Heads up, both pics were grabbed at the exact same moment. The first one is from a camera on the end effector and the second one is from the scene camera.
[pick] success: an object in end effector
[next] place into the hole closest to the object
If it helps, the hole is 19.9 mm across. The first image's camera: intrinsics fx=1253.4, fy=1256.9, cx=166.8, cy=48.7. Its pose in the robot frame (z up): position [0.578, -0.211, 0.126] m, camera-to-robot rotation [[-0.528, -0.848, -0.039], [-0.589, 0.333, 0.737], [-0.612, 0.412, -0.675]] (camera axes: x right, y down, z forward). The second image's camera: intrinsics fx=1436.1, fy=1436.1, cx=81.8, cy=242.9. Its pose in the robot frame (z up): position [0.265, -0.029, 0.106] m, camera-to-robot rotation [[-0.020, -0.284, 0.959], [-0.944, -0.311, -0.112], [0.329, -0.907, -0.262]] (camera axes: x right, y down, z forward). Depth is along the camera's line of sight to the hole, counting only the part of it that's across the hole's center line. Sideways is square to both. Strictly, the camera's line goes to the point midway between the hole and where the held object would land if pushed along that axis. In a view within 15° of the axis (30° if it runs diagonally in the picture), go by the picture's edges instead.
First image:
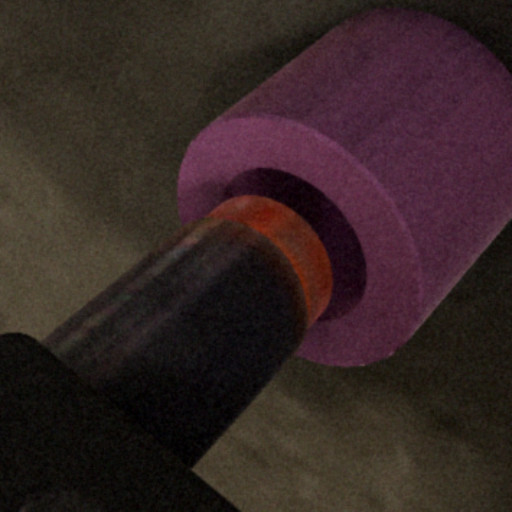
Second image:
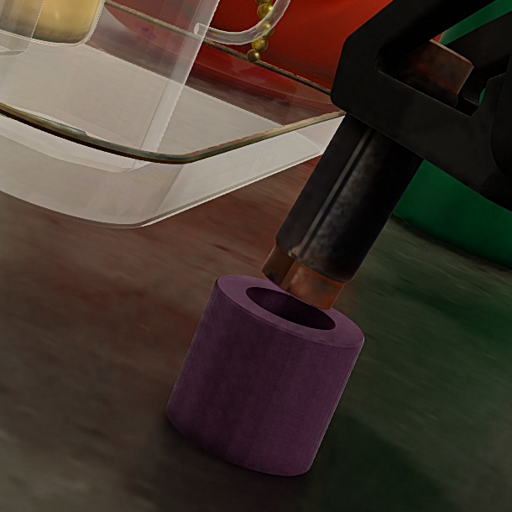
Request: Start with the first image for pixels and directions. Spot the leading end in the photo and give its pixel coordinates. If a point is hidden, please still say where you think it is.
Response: x=267, y=261
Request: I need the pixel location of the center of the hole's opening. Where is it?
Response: x=290, y=245
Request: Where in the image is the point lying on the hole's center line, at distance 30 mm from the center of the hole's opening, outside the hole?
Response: x=122, y=405
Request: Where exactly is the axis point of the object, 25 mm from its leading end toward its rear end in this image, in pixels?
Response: x=144, y=377
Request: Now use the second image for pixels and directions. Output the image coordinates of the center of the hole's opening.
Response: x=290, y=308
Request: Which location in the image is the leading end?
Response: x=294, y=291
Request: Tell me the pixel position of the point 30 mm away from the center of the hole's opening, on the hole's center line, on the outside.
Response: x=344, y=175
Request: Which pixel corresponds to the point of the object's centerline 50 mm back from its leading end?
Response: x=418, y=78
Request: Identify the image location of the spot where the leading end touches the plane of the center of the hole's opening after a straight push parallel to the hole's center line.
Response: x=288, y=306
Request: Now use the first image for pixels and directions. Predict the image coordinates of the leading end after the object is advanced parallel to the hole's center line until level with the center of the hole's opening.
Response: x=285, y=244
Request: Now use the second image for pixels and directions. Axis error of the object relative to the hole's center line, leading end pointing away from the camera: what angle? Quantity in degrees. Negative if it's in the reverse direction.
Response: -4.9
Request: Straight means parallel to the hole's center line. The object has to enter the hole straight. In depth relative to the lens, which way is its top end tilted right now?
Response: Away from the lens
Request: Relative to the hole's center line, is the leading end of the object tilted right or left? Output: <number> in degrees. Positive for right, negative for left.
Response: -7.8
